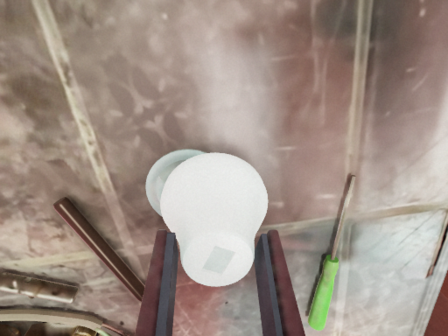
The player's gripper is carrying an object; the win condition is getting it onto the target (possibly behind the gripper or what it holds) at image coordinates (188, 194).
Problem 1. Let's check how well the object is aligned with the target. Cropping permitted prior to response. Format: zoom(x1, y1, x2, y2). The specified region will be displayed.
zoom(130, 120, 340, 330)
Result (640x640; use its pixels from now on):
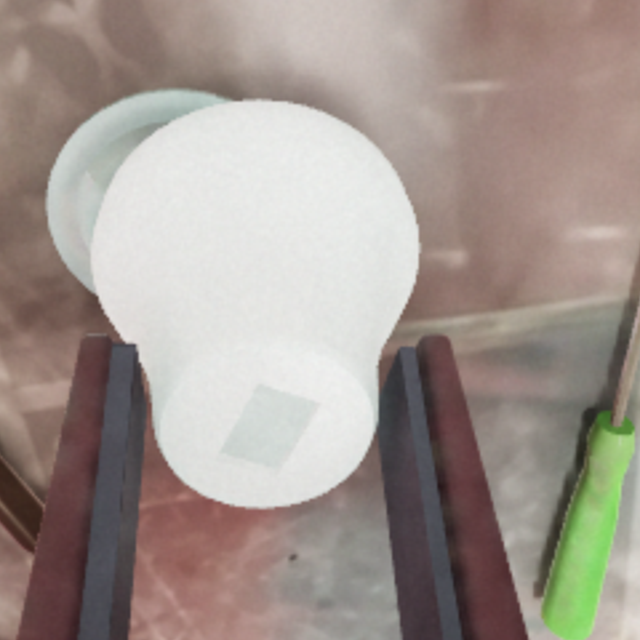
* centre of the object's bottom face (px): (256, 240)
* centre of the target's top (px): (177, 228)
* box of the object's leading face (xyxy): [99, 97, 407, 362]
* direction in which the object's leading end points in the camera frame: [-0.07, -0.42, 0.91]
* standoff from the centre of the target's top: 2.6 mm
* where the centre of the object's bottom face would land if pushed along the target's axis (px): (255, 233)
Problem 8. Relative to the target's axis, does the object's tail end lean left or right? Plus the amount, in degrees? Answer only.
1° right
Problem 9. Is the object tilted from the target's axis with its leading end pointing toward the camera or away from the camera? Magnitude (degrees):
1° toward
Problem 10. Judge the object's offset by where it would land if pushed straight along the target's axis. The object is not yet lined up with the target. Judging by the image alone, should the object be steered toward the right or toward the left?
Toward the left
